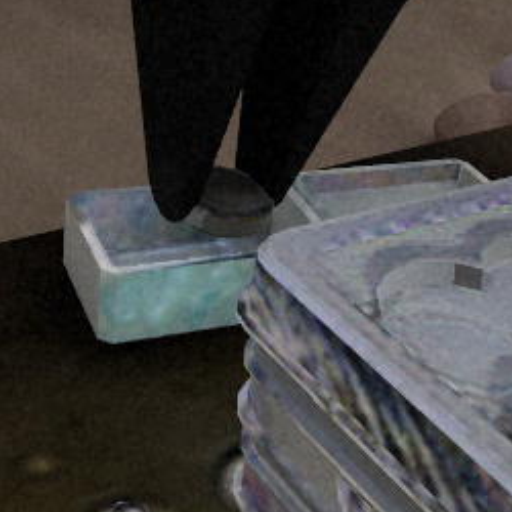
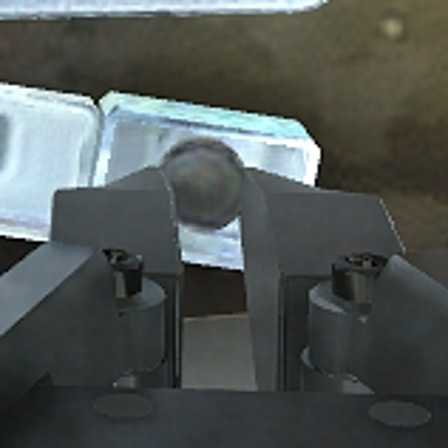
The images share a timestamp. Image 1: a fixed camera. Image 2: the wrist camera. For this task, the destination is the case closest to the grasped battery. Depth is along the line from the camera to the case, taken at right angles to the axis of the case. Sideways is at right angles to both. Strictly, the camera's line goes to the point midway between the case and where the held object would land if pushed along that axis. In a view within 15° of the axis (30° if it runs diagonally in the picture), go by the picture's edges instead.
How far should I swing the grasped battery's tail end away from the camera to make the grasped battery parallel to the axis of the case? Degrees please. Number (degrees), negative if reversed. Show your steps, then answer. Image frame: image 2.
Leading end at (200, 181)
10 mm back along its center line: (204, 198)
If it were straight, that would be at (213, 207)
The difference has a component of 11.3 px toward the camera
At about 8.11 px/mm, that's 11.3 / 8.11 = 1.4 mm
Its tail end leans asin(1.4 / 10) = 8° that way, so its leading end points away from the camera
Answer: 8

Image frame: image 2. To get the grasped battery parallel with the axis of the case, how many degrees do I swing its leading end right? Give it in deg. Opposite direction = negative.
-3

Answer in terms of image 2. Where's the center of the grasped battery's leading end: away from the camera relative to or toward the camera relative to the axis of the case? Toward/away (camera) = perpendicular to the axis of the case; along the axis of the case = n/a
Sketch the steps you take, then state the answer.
Image 2: leading end at (200, 181), case at (202, 193)
Image 1: leading end at (217, 213), case at (202, 219)
Let g be the gap along the axis, d the offset away from image 2's camera, and s the offset to the right in image 2
s ≈ 0.5 mm
In image 2 it looks -1.4 mm out along the axis: 0.34 g + 0.94 d = -1.4
In image 1 it looks 0.8 mm out along the axis: 0.87 g + 0.26 d - 0.42 s = 0.8
Solving: g = 1.8 mm, d = -2.1 mm
Answer: toward
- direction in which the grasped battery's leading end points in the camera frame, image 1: [-0.30, 0.86, 0.42]
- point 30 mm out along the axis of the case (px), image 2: (244, 280)
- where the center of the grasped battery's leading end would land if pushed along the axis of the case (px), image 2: (198, 176)
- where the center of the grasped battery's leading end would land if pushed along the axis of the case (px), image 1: (216, 227)

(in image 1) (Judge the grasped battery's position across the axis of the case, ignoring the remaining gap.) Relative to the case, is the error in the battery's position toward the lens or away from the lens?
Toward the lens

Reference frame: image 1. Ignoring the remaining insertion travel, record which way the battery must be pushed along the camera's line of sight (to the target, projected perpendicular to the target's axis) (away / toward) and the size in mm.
Away, 1.6 mm
